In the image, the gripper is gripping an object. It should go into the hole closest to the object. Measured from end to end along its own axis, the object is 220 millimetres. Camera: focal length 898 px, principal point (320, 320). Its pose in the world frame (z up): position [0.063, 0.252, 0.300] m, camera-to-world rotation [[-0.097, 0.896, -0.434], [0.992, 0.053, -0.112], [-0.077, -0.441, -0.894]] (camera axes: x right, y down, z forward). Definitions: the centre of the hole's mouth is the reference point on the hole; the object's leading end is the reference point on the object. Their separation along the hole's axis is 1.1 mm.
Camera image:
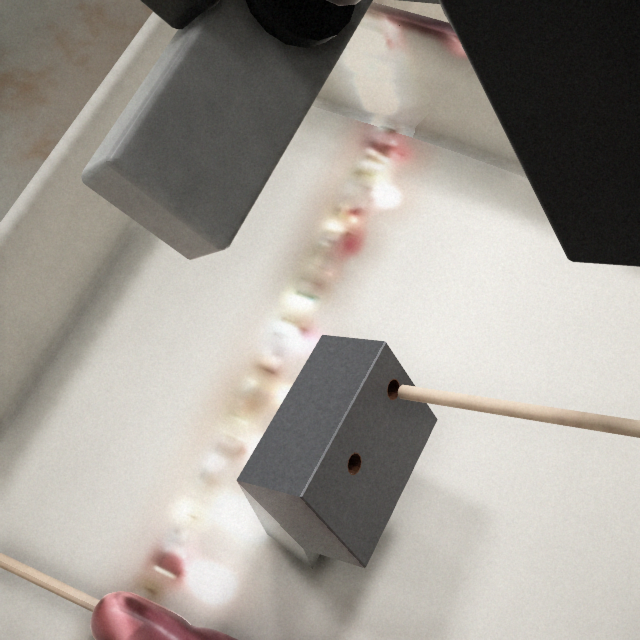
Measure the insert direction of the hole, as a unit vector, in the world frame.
[-0.27, -0.83, -0.49]

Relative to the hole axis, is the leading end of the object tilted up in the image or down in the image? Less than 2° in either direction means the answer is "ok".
ok

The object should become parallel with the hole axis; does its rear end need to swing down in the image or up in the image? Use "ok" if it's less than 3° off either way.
ok

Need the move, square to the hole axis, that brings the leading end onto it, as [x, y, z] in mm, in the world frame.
[0.3, -1.2, 1.9]

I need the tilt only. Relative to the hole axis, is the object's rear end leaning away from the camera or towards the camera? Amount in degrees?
away, 1°

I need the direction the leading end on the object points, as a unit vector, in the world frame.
[-0.28, -0.83, -0.48]

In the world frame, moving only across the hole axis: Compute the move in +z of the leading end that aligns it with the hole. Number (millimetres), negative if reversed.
1.9

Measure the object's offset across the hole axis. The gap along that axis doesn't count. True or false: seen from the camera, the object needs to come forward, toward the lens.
True
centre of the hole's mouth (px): (393, 389)
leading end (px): (401, 391)
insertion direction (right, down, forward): [-0.76, -0.07, 0.65]
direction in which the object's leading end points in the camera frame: [-0.76, -0.08, 0.64]
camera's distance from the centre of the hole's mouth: 25.5 cm
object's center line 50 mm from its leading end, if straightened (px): (566, 416)
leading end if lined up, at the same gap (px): (396, 389)
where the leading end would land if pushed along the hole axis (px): (397, 391)
